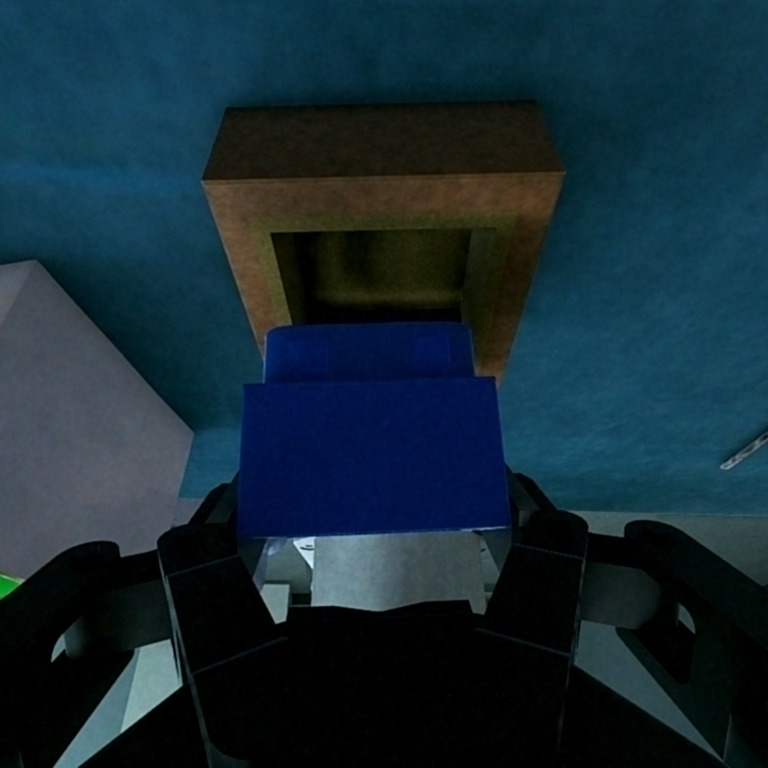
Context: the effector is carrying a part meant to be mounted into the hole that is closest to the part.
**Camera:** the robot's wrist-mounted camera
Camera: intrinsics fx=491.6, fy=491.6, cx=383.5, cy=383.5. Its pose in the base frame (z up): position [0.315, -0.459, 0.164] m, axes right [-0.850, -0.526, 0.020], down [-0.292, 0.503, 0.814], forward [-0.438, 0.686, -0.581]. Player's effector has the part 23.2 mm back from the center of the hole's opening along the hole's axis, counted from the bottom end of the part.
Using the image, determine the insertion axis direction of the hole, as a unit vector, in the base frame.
[0.00, 0.00, -1.00]
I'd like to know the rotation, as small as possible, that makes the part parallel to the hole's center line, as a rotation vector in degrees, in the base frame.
[15, 11, 0]
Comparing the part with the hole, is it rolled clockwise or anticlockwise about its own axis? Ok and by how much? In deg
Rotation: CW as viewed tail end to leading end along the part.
Clockwise, 1°
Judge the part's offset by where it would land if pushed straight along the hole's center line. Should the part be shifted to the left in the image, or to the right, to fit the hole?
It should be shifted to the right.
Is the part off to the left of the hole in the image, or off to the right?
It's off to the left.
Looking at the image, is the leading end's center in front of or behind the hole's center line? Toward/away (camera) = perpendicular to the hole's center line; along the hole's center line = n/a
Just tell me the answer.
In front
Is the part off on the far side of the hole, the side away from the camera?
No
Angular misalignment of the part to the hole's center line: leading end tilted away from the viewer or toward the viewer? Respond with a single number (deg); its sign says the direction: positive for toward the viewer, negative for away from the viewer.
18
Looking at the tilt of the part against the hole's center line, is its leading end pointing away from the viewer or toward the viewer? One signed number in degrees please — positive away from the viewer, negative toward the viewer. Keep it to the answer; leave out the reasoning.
-18
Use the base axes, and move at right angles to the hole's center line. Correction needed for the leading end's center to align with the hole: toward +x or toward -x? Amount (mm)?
-x, 5 mm
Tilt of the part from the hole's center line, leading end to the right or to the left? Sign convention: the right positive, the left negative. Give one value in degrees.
-1
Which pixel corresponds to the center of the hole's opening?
(384,309)
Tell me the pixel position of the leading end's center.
(369,359)
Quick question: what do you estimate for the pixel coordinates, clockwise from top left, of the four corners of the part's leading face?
(259,325), (475,319), (445,383), (293,388)
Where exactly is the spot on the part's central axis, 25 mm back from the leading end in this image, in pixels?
(371,435)
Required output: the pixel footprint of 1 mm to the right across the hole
2.8
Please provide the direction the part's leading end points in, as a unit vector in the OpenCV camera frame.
[-0.04, -0.95, 0.30]
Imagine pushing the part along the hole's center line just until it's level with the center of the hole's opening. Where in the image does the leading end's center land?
(369,308)
